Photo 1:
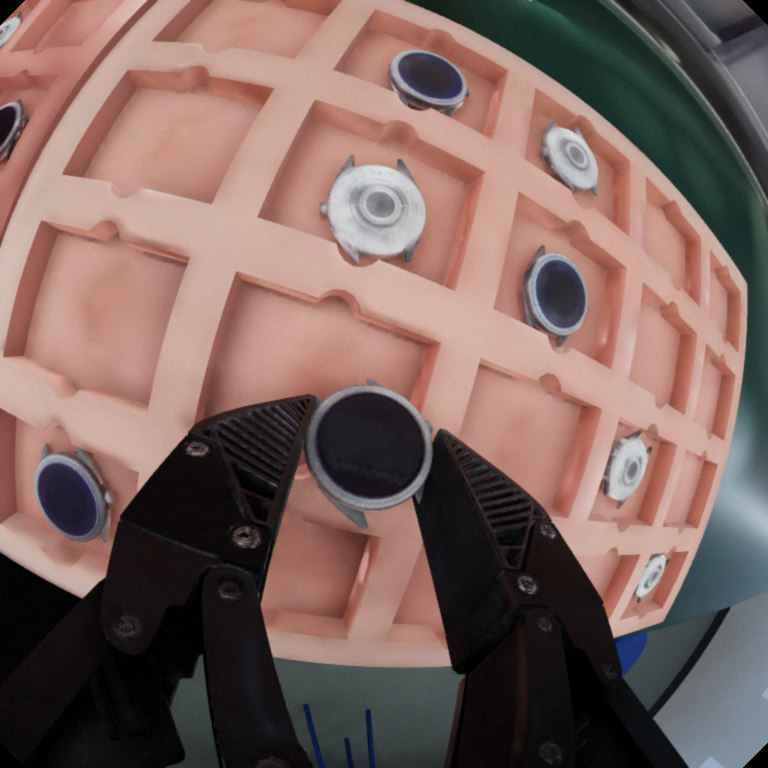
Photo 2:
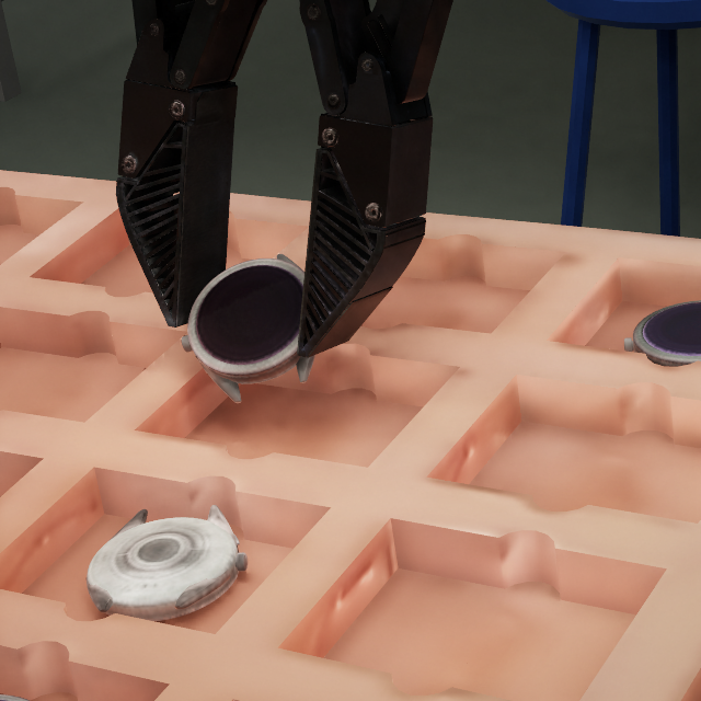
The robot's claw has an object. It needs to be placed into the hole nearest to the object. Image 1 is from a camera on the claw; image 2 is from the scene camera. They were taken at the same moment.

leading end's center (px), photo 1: (365, 451)
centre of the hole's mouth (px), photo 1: (318, 386)
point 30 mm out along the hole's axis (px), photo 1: (326, 397)
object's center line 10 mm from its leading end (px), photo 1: (372, 443)
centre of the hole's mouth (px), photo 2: (298, 400)
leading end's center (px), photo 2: (261, 331)
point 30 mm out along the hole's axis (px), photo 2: (282, 310)
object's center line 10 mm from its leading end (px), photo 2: (251, 313)
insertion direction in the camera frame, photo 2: [0.14, 0.88, 0.45]
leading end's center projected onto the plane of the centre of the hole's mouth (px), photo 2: (268, 367)
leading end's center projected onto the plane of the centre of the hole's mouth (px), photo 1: (358, 442)
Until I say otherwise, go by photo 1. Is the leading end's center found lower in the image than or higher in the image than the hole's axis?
lower
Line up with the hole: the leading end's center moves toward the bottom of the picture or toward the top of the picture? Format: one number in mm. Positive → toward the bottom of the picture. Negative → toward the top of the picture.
-21.2
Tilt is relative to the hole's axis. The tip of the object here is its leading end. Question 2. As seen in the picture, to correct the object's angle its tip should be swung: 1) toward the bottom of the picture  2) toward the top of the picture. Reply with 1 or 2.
2
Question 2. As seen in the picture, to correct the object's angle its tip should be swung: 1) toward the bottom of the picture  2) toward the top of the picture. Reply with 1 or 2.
2
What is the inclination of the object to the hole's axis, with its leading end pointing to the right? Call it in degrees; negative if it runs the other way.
-4
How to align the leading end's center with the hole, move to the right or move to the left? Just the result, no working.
left
